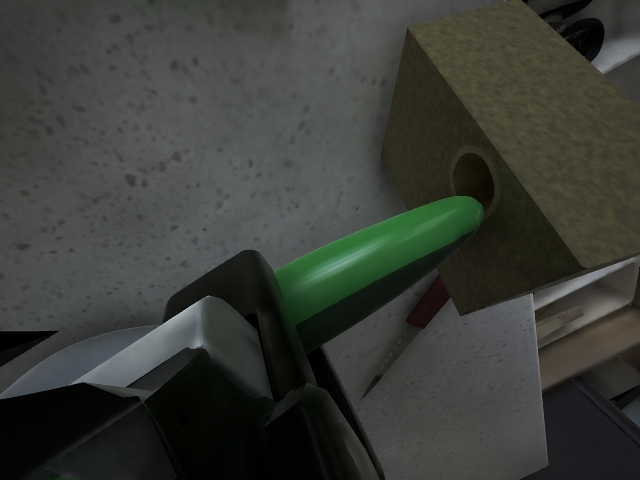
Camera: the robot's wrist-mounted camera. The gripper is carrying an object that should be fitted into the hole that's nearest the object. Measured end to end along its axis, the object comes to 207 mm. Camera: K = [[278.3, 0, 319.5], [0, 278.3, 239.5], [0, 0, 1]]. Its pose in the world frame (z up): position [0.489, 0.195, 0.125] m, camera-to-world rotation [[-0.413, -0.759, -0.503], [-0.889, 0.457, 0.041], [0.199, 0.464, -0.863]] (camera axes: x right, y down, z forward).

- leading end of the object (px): [477, 205]
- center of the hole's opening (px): [471, 184]
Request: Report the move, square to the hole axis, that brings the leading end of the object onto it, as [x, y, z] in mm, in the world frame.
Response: [2.3, -0.5, -6.9]
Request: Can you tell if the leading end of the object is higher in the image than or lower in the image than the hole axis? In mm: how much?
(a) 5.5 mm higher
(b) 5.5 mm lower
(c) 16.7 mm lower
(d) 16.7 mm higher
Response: b
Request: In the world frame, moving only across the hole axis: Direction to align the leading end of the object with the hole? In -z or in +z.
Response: -z
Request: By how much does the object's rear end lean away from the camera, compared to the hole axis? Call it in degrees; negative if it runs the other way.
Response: 0
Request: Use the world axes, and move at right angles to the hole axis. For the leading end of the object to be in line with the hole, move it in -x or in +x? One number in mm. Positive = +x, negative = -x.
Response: 2.3
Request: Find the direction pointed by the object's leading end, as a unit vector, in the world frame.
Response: [-0.03, -0.99, -0.11]
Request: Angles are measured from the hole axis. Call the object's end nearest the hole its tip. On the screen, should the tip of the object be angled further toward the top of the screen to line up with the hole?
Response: No
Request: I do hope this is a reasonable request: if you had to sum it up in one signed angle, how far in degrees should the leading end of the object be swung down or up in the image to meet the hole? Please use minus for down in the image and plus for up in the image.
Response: -13°
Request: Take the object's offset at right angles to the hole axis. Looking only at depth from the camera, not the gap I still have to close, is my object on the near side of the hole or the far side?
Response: It's on the near side.
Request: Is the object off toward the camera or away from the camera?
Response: toward the camera
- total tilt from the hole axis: 13°
